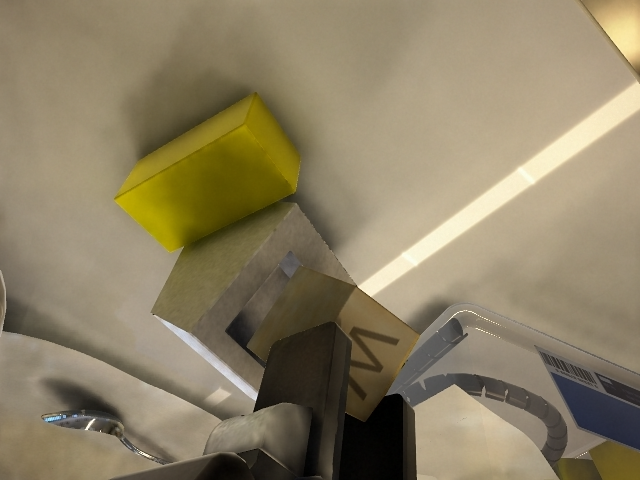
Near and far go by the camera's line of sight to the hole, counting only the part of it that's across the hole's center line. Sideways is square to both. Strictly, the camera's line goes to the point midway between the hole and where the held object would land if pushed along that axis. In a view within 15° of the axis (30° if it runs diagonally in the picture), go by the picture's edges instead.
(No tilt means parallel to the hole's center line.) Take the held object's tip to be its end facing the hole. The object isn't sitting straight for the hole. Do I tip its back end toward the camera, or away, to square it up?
Away
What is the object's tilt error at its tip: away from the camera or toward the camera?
The tip is off by 7° away from the camera.
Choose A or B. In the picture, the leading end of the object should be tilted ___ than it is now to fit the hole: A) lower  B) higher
A
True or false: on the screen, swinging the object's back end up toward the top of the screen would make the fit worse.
False
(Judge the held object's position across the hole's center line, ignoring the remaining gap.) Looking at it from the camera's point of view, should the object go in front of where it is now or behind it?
behind
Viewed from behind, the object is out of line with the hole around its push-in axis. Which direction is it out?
Counterclockwise
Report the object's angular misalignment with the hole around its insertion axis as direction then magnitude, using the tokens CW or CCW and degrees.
CCW 12
